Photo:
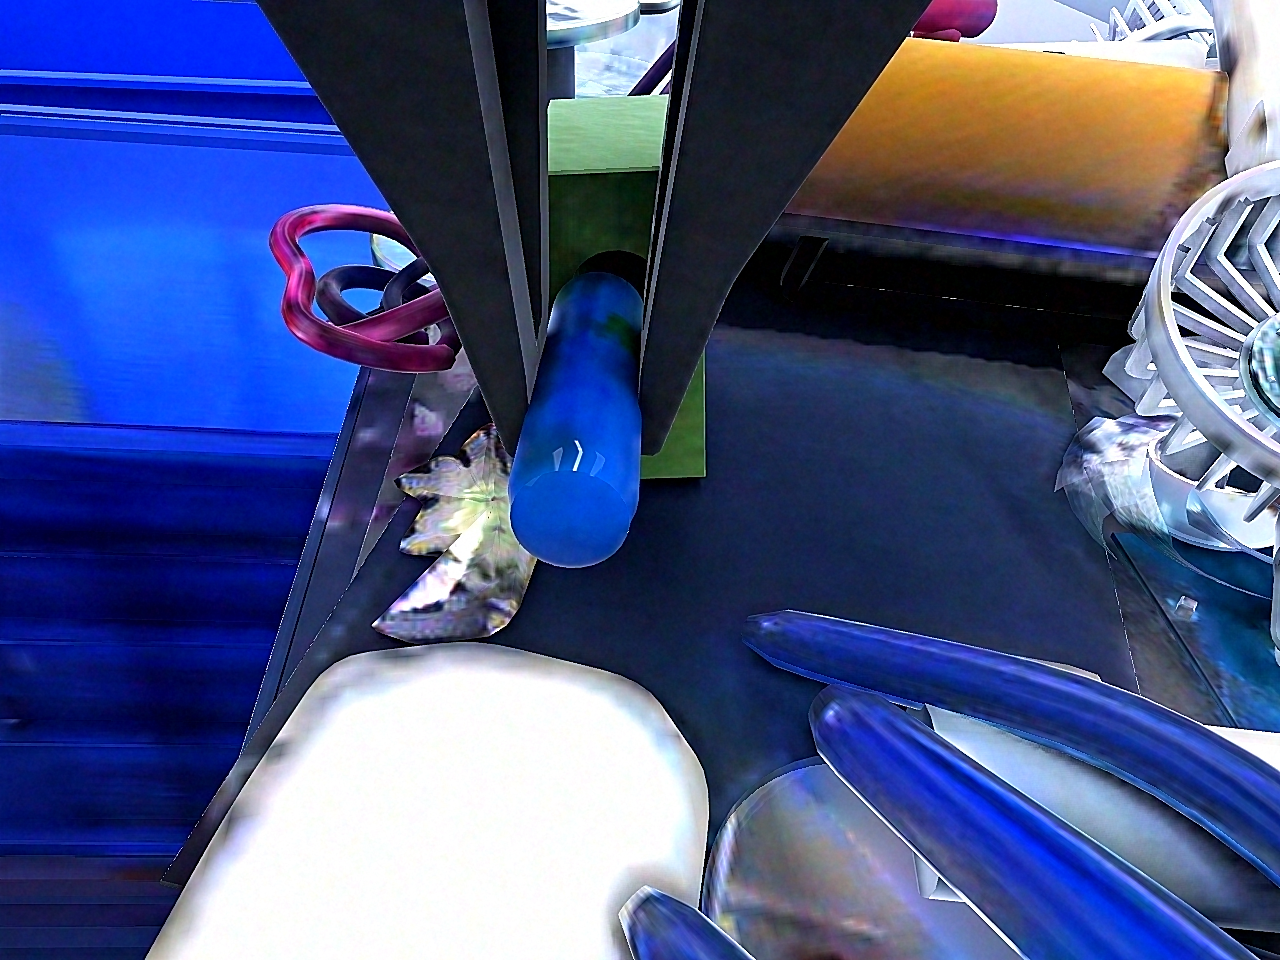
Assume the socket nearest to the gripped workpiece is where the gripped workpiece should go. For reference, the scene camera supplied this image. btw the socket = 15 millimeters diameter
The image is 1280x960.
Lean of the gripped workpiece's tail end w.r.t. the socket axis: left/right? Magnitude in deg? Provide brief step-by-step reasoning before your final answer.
Leading end at (599, 311)
50 mm back along its center line: (575, 487)
If it were straight, that would be at (579, 512)
The difference has a component of 5.8 px left
At about 8.96 px/mm, that's 5.8 / 8.96 = 0.6 mm
Its tail end leans asin(0.6 / 50) = 1° that way, so its leading end points right
Final answer: Left, 1 degree
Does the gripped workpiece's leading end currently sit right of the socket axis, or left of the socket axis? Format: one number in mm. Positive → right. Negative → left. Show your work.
Leading end at (599, 311), socket at (617, 295)
Gap along the axis ≈ 1.7 mm
Pushed straight in, it lands at (600, 306)
Its miss has a component of 16.1 px left
Scale that way ≈ 6.39 px/mm
Offset = 16.1 / 6.39 = 2.5 mm
Final answer: -2.5
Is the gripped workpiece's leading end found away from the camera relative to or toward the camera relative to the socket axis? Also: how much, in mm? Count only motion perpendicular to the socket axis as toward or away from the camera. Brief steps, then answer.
Leading end at (599, 311), socket at (617, 295)
Gap along the axis ≈ 1.7 mm
Pushed straight in, it lands at (600, 306)
Its miss has a component of 11.9 px away from the camera
Scale that way ≈ 5.84 px/mm
Offset = 11.9 / 5.84 = 2.0 mm
Final answer: Away, 2.0 mm
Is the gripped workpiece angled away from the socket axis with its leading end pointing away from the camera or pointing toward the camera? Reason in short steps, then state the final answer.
If it were straight, the gripped workpiece would be seen about 27° from end-on
It's seen about 23° from end-on
Its tail end leans 27 - 23 = 4° toward the camera, so its leading end points away from the camera
Final answer: Away
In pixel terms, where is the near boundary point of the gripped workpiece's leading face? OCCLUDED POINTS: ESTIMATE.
(603, 268)
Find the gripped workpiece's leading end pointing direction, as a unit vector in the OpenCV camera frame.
[0.02, -0.54, 0.84]
